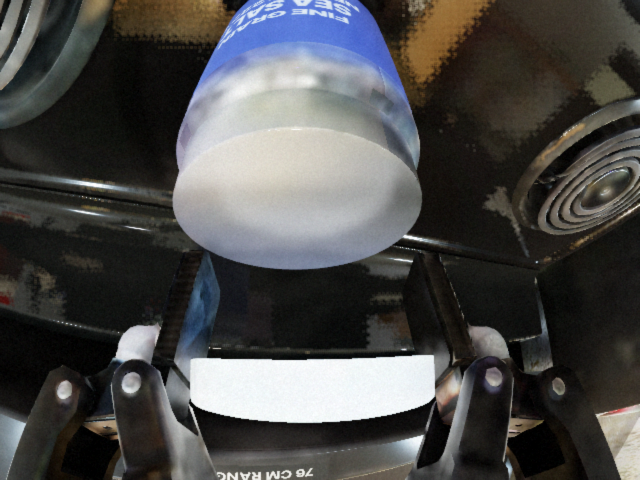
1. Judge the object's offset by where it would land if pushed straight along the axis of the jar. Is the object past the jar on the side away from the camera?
Yes
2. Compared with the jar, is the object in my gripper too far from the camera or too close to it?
It's too far from the camera.
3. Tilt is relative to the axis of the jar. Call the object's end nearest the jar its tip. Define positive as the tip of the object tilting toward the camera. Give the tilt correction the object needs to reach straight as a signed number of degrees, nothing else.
-3
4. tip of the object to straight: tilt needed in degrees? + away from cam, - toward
+3°
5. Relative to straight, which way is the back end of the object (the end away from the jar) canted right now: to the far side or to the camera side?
Far side
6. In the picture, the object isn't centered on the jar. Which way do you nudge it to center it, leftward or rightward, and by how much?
Leftward, 3 mm
